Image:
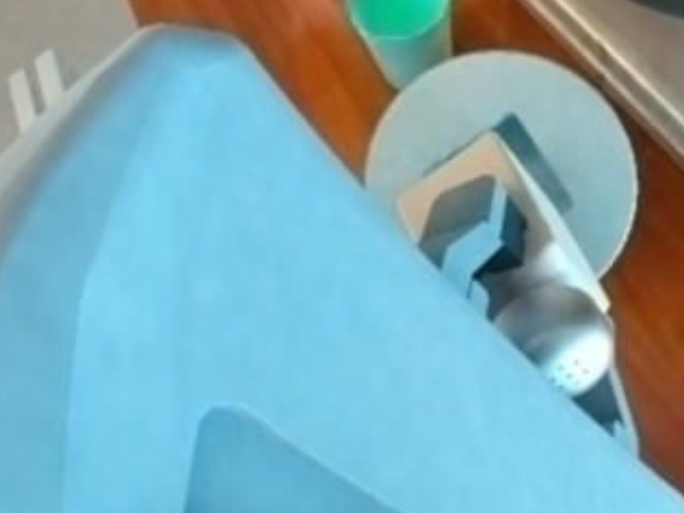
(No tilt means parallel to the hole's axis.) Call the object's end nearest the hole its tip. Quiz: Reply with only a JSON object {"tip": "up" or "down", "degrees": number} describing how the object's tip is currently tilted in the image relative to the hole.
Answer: {"tip": "up", "degrees": 18}

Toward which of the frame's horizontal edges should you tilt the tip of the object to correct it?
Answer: Toward the bottom edge

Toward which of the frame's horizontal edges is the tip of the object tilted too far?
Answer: Toward the top edge

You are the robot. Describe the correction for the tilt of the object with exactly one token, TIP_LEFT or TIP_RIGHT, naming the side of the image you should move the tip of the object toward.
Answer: TIP_RIGHT

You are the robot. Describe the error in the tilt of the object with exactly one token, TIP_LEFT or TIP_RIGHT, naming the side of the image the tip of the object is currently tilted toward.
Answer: TIP_LEFT

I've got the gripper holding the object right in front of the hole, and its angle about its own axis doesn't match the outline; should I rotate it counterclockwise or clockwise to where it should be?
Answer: Rotate it 2° clockwise.

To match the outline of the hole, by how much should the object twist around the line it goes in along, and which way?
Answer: Clockwise, 2°.

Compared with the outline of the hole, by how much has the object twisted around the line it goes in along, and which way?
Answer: Anticlockwise, 2°.

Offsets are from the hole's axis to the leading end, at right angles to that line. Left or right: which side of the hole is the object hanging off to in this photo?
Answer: left
